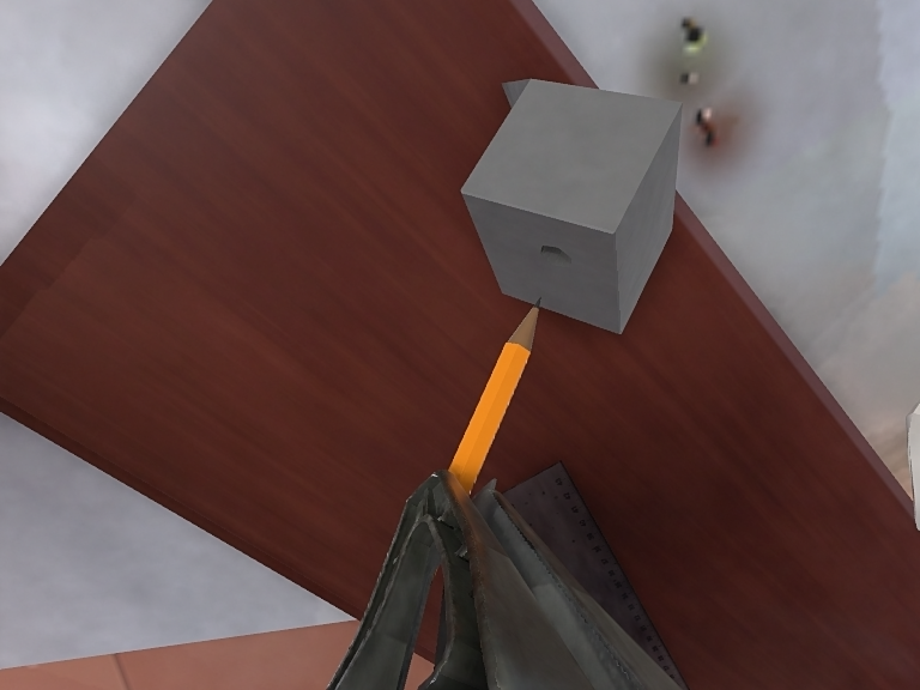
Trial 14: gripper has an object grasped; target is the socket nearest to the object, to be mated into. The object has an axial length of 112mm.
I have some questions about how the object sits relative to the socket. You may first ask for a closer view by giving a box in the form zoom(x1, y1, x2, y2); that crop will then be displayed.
zoom(420, 210, 600, 390)
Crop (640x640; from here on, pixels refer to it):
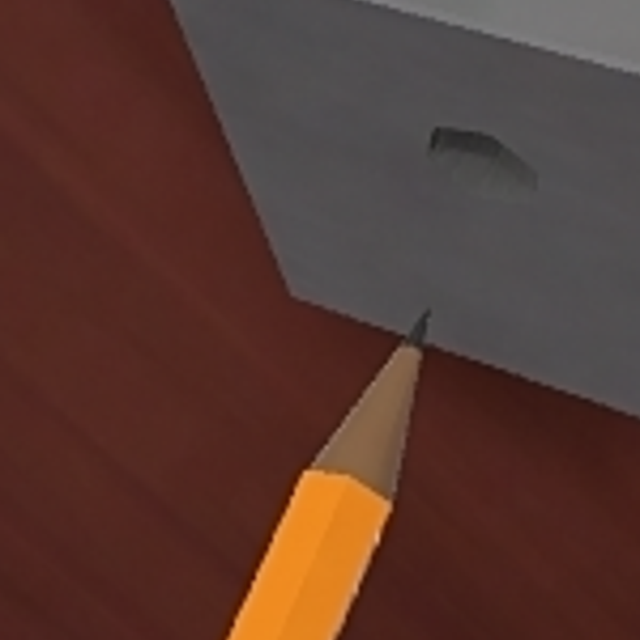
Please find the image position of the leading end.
(429, 309)
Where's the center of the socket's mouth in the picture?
(482, 166)
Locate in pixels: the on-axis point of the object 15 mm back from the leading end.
(356, 473)
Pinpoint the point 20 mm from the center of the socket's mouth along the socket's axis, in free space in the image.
(365, 376)
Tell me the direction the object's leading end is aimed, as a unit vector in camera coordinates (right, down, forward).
[0.41, -0.85, 0.34]
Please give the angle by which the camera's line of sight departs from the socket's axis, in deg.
62
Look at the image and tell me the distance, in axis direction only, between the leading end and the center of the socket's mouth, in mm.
11.9
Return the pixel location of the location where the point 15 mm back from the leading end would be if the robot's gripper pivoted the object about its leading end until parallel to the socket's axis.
(340, 470)
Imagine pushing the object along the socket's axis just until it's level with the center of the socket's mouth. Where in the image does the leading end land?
(496, 187)
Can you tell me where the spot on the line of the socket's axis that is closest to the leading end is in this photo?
(414, 289)
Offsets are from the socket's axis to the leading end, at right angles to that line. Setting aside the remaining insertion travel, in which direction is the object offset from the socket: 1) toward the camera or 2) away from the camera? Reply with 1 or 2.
2
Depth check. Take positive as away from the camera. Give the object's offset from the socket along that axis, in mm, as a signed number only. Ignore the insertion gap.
+2.0
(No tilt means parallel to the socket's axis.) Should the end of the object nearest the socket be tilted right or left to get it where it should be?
right
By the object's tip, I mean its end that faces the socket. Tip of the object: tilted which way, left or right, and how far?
4° to the left
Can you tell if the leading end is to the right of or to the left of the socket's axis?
Right
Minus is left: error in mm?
1.7 mm
